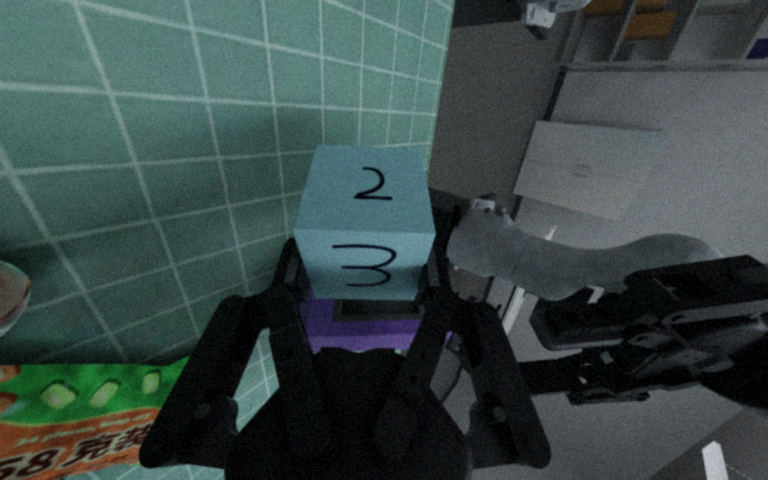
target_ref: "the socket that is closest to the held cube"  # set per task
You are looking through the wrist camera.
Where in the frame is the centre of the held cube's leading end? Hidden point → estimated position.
[367, 256]

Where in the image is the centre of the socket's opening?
[378, 276]

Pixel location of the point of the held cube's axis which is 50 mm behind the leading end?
[367, 207]

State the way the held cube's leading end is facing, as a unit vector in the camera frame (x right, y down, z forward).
[-0.05, 0.62, 0.78]

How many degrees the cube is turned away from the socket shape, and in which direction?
2° clockwise

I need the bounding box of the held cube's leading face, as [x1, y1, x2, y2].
[315, 220, 414, 300]

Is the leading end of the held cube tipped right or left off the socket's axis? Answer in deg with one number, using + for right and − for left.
-1

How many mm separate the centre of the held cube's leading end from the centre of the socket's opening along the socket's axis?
49.1 mm

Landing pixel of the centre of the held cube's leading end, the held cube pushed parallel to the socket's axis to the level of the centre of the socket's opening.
[368, 289]

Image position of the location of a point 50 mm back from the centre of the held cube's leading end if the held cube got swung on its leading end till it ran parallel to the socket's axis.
[365, 205]

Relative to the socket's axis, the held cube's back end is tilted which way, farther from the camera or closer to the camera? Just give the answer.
Closer

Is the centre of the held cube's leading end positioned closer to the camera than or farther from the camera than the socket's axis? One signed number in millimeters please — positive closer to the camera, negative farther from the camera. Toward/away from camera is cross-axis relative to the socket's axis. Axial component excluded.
+13.3

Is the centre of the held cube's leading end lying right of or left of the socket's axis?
Left

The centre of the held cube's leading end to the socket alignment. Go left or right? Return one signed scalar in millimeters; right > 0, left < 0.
+9.7
